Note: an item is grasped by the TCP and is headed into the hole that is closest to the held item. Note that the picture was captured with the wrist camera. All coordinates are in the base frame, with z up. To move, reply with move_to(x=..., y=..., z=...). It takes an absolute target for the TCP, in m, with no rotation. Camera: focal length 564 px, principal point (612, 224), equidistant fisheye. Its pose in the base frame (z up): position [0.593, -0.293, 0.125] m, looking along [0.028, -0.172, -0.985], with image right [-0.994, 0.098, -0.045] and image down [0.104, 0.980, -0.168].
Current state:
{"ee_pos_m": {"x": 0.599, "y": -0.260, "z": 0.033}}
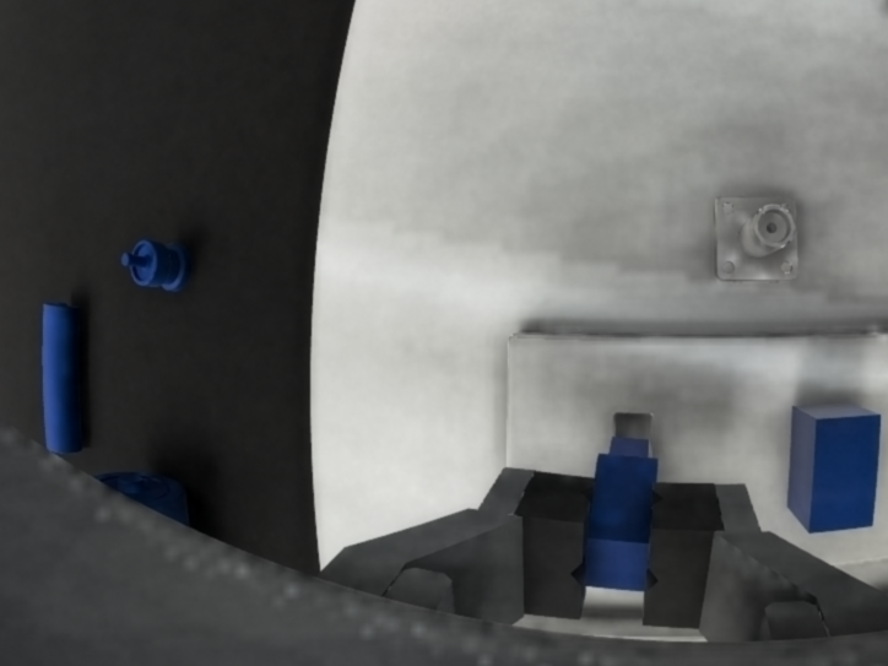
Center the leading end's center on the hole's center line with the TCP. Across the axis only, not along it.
move_to(x=0.598, y=-0.262, z=0.033)
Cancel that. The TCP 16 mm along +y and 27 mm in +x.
move_to(x=0.626, y=-0.244, z=0.033)
